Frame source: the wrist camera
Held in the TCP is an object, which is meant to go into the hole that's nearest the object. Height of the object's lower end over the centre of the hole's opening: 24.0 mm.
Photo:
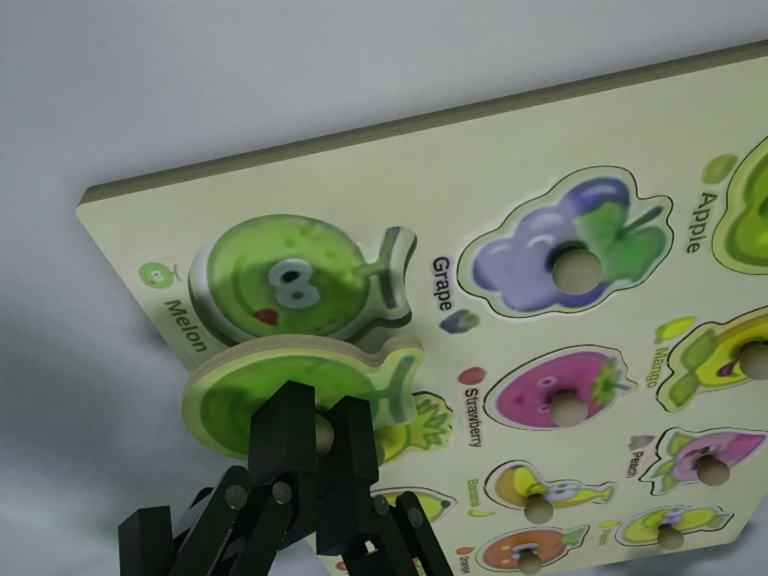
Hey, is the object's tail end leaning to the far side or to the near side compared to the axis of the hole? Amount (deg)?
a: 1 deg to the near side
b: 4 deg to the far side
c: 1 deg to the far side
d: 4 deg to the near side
b
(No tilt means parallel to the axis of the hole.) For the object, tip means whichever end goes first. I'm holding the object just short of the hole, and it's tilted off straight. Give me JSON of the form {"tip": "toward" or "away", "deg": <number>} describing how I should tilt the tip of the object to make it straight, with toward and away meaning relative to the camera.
{"tip": "away", "deg": 4}
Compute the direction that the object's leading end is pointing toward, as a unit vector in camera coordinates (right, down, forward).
[-0.17, -0.73, 0.66]
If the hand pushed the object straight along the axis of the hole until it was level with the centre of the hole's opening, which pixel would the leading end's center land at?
(312, 323)
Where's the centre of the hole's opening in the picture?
(312, 292)
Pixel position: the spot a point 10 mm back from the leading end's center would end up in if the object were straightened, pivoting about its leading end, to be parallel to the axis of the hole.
(313, 427)
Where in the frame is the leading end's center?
(313, 393)
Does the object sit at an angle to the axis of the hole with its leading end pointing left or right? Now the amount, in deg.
4 deg left
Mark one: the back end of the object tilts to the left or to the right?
right
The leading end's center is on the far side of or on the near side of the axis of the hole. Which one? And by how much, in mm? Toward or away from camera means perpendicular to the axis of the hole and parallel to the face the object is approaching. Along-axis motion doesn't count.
12.4 mm to the far side
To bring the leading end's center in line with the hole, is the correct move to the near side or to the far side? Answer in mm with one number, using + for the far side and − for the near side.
-12.4
